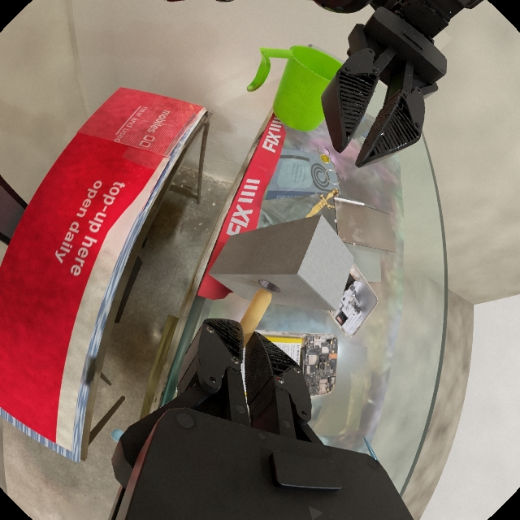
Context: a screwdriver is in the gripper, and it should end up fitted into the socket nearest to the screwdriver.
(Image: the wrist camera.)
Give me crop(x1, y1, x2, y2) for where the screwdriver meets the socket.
crop(210, 270, 310, 370)
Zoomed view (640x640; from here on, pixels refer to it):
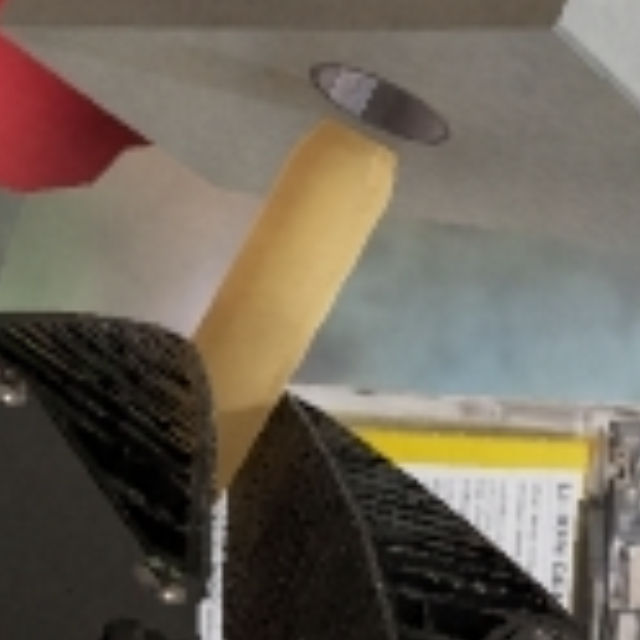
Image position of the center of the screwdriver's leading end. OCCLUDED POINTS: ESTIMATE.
x=361, y=136
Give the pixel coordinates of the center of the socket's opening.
x=379, y=104
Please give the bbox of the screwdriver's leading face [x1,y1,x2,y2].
[322, 115, 400, 158]
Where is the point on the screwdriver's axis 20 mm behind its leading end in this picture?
x=283, y=281
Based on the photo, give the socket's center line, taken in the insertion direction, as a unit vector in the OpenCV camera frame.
[0.42, -0.82, 0.38]
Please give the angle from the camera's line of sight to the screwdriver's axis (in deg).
87 degrees
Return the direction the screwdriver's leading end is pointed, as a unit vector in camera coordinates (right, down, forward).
[0.48, -0.87, 0.15]
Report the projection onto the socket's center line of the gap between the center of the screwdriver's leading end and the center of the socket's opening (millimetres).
4 mm
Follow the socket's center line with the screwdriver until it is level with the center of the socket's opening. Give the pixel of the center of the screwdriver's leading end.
x=374, y=110
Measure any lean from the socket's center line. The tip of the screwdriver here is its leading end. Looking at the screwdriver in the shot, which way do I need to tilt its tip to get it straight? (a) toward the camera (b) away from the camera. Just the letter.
b
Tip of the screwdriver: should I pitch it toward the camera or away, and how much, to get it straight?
Away, 14°
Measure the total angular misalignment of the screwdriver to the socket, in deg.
14 degrees
